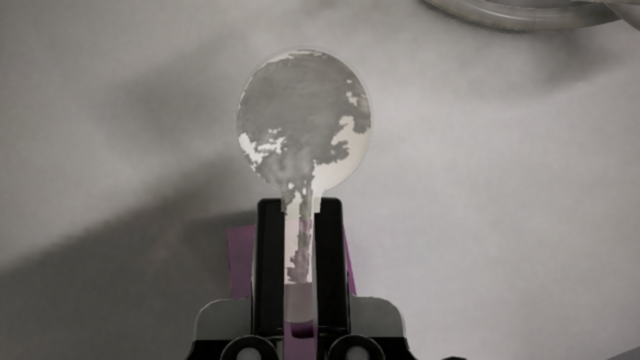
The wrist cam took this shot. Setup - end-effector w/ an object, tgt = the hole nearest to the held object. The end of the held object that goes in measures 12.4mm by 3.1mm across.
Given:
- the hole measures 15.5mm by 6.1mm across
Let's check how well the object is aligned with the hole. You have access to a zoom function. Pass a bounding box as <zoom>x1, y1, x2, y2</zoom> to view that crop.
<zoom>220, 200, 380, 360</zoom>
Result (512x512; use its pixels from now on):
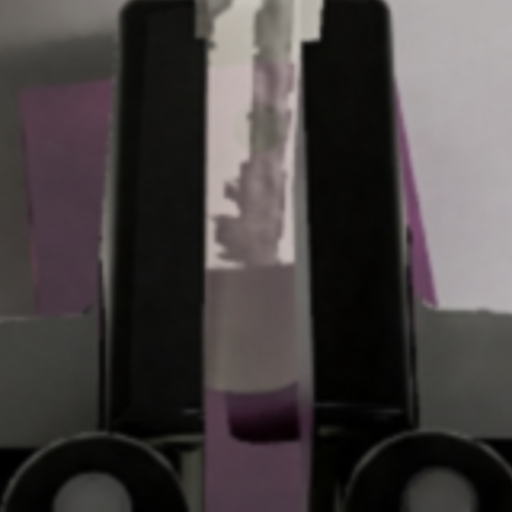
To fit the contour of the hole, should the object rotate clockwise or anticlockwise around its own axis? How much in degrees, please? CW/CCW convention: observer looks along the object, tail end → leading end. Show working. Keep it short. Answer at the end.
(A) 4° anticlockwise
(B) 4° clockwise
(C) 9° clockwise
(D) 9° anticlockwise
Across its leading end, its midline runs from (201, 382) to (283, 385)
Matched to the hole, that would run from (202, 389) to (283, 378)
So it's rolled about 9° clockwise
Answer: D
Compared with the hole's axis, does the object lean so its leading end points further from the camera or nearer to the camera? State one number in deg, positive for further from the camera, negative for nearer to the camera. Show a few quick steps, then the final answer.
If it were straight, the object would be seen about 16° from end-on
It's seen about 23° from end-on
Its tail end leans 23 - 16 = 7° further from the camera, so its leading end points nearer to the camera
Answer: -7
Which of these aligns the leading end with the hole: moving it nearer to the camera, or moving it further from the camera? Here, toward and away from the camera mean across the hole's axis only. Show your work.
Leading end at (242, 383), hole at (300, 410)
Gap along the axis ≈ 2.4 mm
Pushed straight in, it lands at (242, 390)
Its miss has a component of 13.1 px further from the camera
Scale that way ≈ 9.42 px/mm
Offset = 13.1 / 9.42 = 1.4 mm
Answer: nearer
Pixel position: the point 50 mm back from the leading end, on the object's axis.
(254, 144)
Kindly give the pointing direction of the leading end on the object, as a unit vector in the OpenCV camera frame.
[-0.05, 0.58, 0.81]
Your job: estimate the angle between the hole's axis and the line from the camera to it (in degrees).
16°
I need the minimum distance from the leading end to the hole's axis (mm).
6.5 mm
